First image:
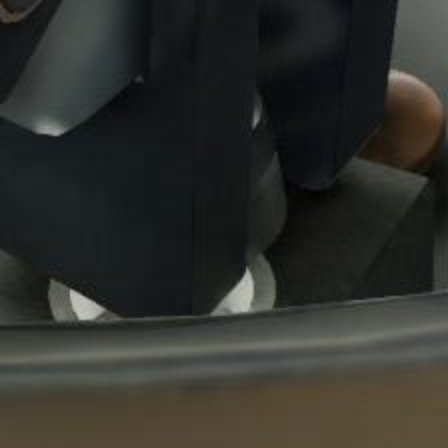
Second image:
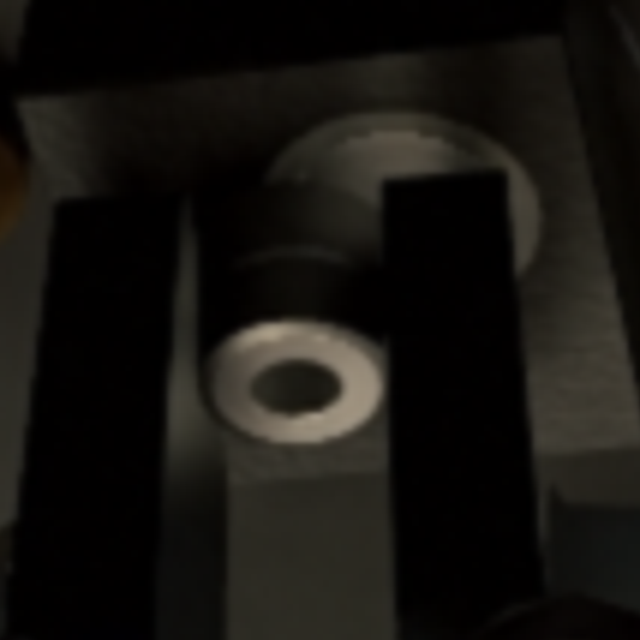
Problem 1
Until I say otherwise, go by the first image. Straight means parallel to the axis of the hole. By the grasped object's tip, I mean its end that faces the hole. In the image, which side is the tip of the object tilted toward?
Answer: Right
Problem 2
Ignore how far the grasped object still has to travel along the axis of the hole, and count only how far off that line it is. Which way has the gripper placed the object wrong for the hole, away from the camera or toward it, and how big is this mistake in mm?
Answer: Away from the camera, 4.2 mm.
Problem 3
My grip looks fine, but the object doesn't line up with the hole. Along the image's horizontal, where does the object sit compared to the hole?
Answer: To the right of it.
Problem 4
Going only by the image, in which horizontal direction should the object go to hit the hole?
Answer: Leftward
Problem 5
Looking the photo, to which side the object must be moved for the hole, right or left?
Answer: Left
